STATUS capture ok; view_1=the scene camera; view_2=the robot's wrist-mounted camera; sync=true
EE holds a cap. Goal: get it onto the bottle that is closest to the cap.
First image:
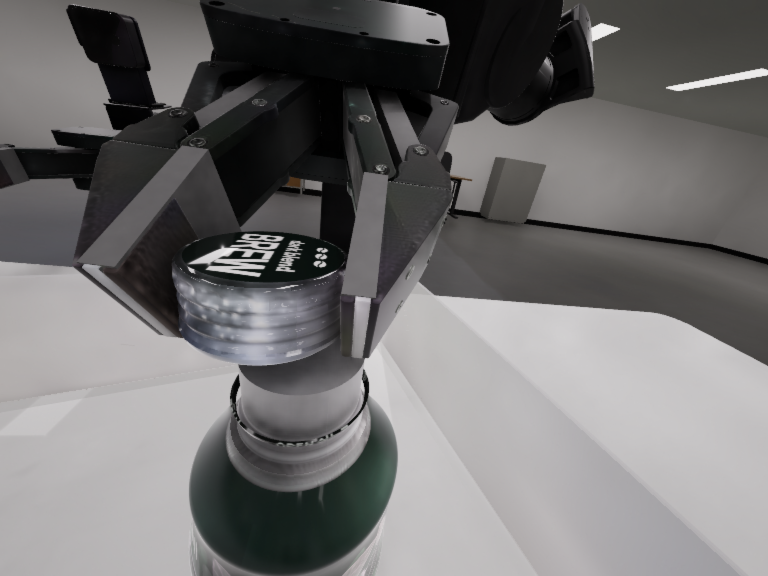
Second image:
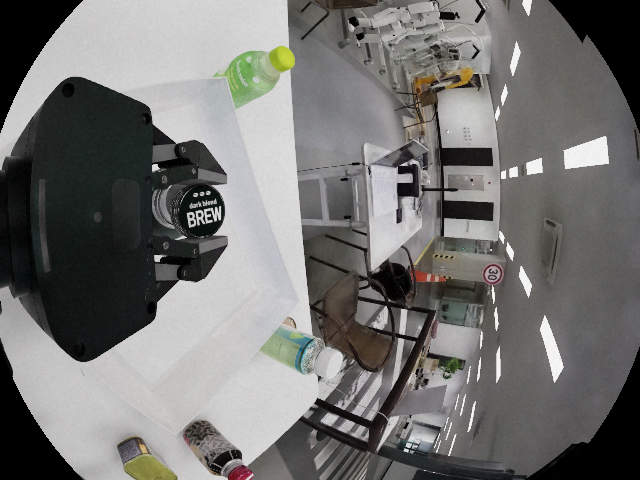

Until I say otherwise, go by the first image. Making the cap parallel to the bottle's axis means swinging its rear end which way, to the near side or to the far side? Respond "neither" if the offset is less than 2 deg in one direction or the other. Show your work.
Leading end at (273, 318)
10 mm back along its center line: (272, 282)
If it were straight, that would be at (272, 283)
The difference has a component of 0.4 px to the far side
At about 1.86 px/mm, that's 0.4 / 1.86 = 0.2 mm
Its rear end leans asin(0.2 / 10) = 1° that way, so its leading end points to the near side
=> neither

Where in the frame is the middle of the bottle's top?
(305, 347)

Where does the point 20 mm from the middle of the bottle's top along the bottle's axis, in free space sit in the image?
(307, 283)

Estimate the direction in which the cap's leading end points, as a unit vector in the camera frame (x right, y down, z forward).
[-0.14, 0.90, 0.42]

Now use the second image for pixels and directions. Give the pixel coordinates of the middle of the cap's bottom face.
(193, 211)

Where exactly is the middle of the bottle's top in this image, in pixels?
(185, 201)

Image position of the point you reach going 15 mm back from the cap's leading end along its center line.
(201, 210)

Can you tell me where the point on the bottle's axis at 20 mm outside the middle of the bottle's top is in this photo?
(196, 199)

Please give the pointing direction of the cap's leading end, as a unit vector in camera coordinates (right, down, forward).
[-0.81, -0.08, 0.58]

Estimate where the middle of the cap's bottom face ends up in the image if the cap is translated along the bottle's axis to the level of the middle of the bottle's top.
(188, 211)

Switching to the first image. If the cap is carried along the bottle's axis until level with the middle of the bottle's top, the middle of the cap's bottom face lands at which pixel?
(273, 348)
